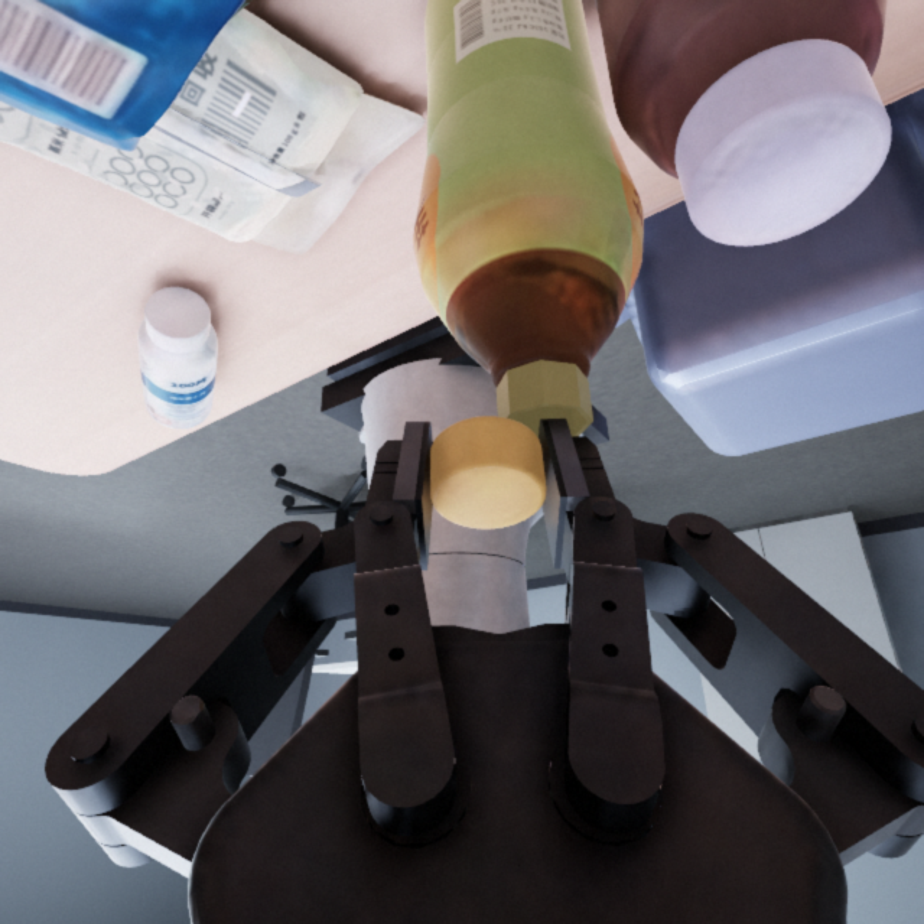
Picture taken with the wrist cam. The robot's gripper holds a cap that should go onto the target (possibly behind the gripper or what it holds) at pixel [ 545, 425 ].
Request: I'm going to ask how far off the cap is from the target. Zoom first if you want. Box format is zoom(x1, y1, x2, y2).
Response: zoom(330, 320, 690, 680)
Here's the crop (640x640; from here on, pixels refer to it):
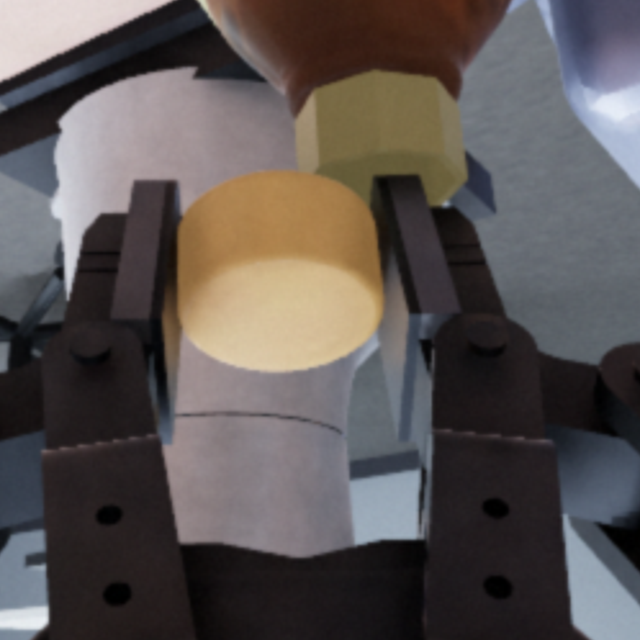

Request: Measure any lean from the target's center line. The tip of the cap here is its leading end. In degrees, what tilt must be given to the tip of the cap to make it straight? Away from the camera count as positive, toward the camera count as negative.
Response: -16°

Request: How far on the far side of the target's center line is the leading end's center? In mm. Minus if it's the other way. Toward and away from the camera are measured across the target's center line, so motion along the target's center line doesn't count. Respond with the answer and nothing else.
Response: +3.2

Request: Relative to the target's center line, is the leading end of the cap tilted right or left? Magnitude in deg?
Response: 1 degree left

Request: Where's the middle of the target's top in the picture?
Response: [382, 187]

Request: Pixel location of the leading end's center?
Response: [275, 234]

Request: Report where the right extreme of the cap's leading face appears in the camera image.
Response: [375, 225]

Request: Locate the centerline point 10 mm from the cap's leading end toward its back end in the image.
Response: [278, 285]

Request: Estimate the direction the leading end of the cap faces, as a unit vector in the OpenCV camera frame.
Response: [-0.02, -0.78, 0.63]

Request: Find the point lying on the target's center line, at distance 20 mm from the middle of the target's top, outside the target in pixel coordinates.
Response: [394, 309]

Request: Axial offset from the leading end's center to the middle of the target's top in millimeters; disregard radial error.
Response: 5.1 mm

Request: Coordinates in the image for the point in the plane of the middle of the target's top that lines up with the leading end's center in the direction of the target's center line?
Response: [274, 204]

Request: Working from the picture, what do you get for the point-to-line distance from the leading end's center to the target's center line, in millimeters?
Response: 17.3
